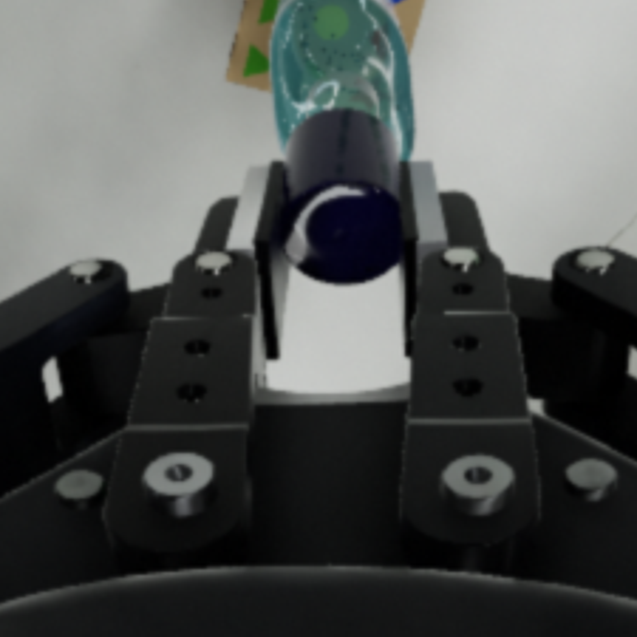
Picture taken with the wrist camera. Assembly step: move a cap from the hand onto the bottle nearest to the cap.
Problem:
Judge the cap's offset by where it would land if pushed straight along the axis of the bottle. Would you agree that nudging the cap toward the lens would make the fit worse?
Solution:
No

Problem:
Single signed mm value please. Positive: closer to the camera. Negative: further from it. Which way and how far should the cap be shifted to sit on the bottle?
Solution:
5

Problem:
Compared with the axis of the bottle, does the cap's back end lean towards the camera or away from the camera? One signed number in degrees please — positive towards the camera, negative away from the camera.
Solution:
-9
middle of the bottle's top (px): (340, 105)
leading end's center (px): (341, 156)
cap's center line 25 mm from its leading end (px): (345, 231)
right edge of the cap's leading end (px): (398, 153)
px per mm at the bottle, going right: 4.7
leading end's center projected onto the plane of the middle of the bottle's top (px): (340, 126)
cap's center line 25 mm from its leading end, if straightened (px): (344, 212)
